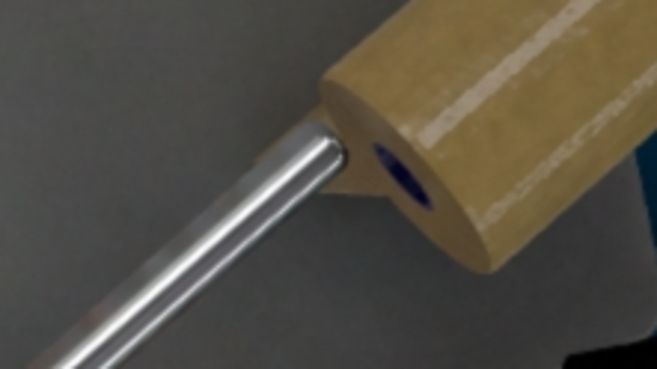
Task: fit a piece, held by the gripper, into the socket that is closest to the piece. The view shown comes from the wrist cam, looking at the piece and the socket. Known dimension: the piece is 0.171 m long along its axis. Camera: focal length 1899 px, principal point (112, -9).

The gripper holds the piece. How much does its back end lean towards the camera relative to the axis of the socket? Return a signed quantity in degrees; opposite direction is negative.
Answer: 0.4
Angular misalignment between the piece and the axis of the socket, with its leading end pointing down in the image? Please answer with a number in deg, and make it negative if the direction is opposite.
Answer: -1.1
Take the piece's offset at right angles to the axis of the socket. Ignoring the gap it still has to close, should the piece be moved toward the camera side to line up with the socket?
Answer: Yes
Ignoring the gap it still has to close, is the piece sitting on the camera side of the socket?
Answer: No
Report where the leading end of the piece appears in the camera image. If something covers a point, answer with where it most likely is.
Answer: (334, 136)
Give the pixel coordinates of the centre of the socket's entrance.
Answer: (402, 176)
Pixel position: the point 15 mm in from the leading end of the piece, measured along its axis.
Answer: (179, 273)
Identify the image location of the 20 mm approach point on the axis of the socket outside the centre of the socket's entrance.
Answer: (189, 360)
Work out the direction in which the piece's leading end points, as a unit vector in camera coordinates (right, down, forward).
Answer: [0.75, -0.64, 0.16]
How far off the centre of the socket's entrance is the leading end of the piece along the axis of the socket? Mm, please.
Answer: 1.5 mm
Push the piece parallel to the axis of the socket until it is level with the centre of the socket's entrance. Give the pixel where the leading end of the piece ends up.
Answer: (350, 123)
